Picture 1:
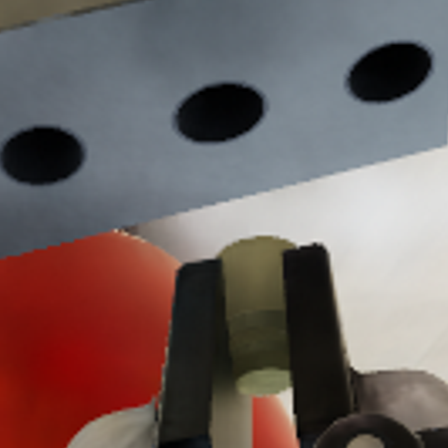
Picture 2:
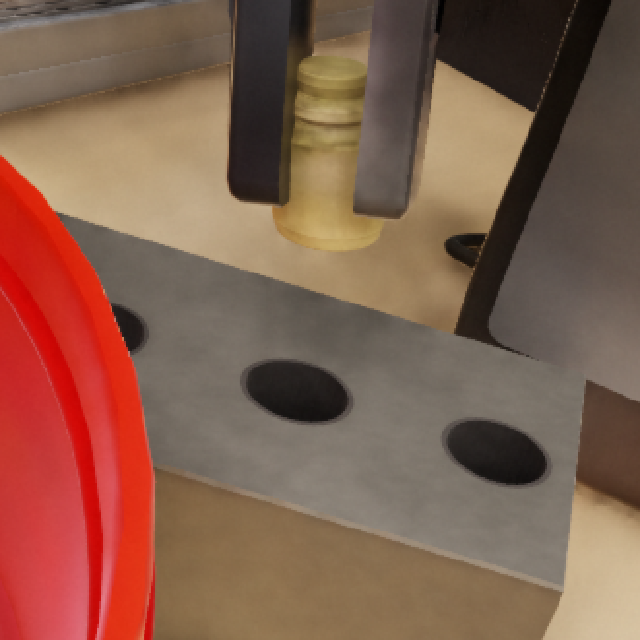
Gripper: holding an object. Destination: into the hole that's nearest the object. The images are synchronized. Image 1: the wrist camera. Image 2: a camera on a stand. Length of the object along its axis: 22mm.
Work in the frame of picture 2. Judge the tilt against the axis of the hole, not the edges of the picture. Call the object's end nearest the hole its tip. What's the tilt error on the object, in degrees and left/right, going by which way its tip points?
10° right
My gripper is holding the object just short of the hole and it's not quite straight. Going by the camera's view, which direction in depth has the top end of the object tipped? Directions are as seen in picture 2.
Away from the camera
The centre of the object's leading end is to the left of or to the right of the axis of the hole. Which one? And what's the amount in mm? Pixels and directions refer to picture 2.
1 mm left
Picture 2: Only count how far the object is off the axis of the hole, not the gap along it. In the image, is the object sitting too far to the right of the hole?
No
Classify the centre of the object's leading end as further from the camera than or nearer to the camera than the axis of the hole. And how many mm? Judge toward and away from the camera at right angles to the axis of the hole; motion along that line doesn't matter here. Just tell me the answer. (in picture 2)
3 mm nearer
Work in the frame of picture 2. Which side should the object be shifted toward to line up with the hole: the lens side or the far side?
the far side
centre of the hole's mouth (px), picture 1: (220,114)
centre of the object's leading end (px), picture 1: (258,257)
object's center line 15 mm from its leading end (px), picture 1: (263,340)
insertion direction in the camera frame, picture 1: [-0.26, -0.71, 0.65]
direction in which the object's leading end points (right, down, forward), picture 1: [-0.08, -0.72, 0.69]
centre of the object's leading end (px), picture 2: (328,231)
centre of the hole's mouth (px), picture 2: (297,390)
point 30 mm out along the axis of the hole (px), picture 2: (338,215)
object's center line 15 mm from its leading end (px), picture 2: (331,121)
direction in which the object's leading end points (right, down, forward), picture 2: [-0.08, 0.83, 0.54]
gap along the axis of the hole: 29 mm
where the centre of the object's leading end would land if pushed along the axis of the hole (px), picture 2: (289,402)
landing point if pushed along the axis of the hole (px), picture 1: (220,127)
